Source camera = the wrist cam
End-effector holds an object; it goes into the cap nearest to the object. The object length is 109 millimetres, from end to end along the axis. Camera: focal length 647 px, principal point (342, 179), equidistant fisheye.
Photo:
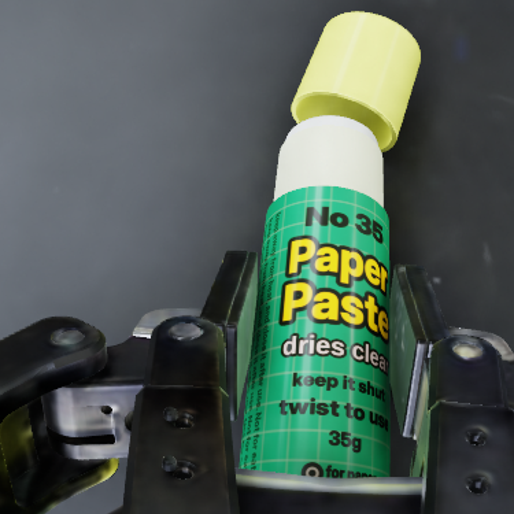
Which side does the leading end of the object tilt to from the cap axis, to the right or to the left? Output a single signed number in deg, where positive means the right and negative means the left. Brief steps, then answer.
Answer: Leading end at (331, 146)
50 mm back along its center line: (322, 317)
If it were straight, that would be at (267, 323)
The difference has a component of 48.0 px to the right
At about 4.36 px/mm, that's 48.0 / 4.36 = 11.0 mm
Its rear end leans asin(11.0 / 50) = 13° that way, so its leading end points to the left
Final answer: -13
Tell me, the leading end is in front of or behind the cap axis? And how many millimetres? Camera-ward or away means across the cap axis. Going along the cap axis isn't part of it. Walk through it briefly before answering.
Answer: Leading end at (331, 146), cap at (343, 125)
Gap along the axis ≈ 8.6 mm
Pushed straight in, it lands at (341, 119)
Its miss has a component of 4.6 px toward the viewer
Scale that way ≈ 1.77 px/mm
Offset = 4.6 / 1.77 = 2.6 mm
Final answer: 2.6 mm in front
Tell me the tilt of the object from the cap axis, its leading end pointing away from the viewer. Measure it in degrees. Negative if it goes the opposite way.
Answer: 16
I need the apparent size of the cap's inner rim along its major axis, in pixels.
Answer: 99
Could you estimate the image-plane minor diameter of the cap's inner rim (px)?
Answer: 48
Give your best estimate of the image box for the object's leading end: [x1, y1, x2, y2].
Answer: [285, 113, 378, 175]
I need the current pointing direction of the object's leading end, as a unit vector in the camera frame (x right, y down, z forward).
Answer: [0.03, -0.79, 0.62]
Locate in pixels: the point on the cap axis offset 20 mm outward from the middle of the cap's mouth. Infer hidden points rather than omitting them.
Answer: (320, 188)
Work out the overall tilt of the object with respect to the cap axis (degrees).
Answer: 20
